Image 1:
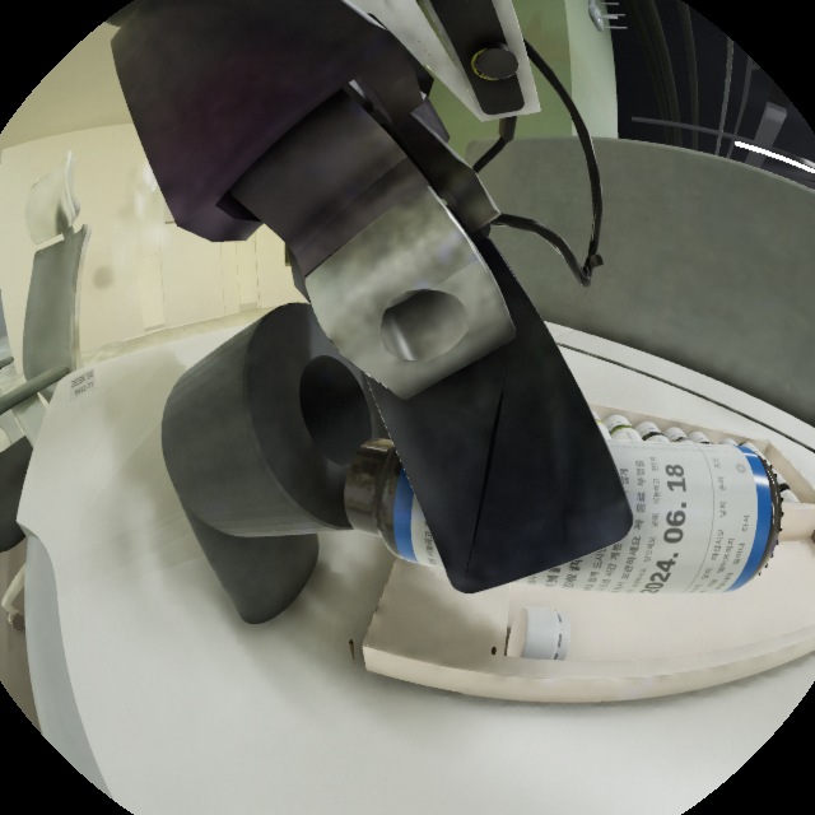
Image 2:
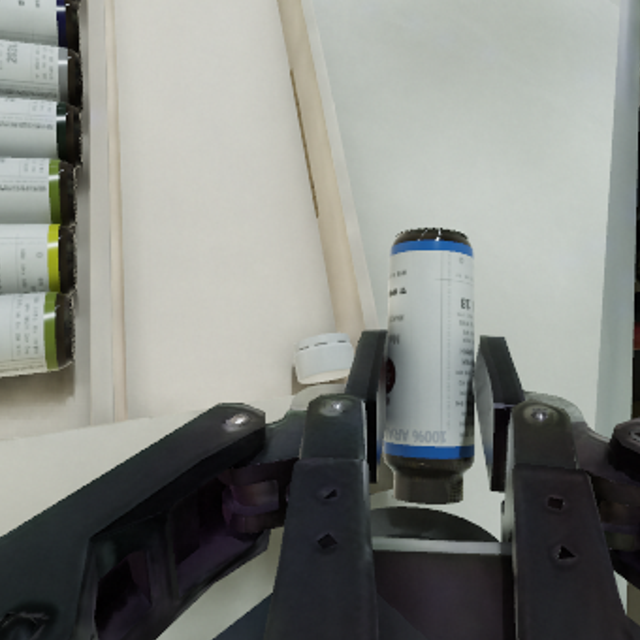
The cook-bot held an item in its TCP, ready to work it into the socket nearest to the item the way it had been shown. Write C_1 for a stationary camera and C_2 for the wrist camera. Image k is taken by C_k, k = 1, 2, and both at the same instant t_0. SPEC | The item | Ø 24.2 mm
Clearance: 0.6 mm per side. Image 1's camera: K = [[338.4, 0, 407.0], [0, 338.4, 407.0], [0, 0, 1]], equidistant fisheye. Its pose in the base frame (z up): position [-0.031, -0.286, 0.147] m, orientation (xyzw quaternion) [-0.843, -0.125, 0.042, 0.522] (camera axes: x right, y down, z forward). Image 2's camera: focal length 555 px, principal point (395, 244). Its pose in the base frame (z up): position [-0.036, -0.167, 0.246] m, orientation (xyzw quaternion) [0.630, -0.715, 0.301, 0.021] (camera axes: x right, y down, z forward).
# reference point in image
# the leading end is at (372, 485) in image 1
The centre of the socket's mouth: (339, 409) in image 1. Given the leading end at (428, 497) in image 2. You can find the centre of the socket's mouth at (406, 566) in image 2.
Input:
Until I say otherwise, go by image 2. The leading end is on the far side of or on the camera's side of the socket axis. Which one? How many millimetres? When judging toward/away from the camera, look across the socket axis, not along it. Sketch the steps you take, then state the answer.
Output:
Image 2: leading end at (428, 497), socket at (406, 566)
Image 1: leading end at (372, 485), socket at (339, 409)
Let g be the gap along the axis, d the offset away from image 2's camera, and s the offset to the right in image 2
s ≈ 5.0 mm
In image 2 it looks 15.7 mm out along the axis: 0.82 g + 0.57 d - 0.01 s = 15.7
In image 1 it looks 15.5 mm across the axis (down is positive): 0.97 d - 0.25 s = 15.5
Solving: g = 7.2 mm, d = 17.3 mm
Answer: Far side, 17.3 mm
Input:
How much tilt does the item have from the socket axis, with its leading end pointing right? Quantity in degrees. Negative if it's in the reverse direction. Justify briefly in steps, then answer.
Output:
Leading end at (428, 497)
50 mm back along its center line: (430, 305)
If it were straight, that would be at (431, 307)
The difference has a component of 0.4 px right
At about 3.74 px/mm, that's 0.4 / 3.74 = 0.1 mm
Its rear end leans asin(0.1 / 50) = 0° that way
Answer: 0
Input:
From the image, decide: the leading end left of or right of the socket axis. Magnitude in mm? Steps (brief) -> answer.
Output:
Leading end at (428, 497), socket at (406, 566)
Gap along the axis ≈ 7.3 mm
Pushed straight in, it lands at (427, 524)
Its miss has a component of 20.2 px right
Scale that way ≈ 4.08 px/mm
Offset = 20.2 / 4.08 = 5.0 mm
Answer: Right, 5.0 mm
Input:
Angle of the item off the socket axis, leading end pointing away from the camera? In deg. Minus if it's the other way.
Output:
-19
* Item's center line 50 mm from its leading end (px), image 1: (652, 518)
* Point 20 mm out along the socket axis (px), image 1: (421, 382)
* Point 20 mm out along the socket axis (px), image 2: (407, 482)
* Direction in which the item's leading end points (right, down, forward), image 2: [-0.03, 0.97, -0.25]
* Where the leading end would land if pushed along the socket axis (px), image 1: (342, 491)
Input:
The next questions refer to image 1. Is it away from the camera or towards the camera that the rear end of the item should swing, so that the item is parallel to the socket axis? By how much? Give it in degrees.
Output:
Away, 2°
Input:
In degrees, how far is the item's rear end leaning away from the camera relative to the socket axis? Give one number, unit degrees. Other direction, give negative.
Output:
-2
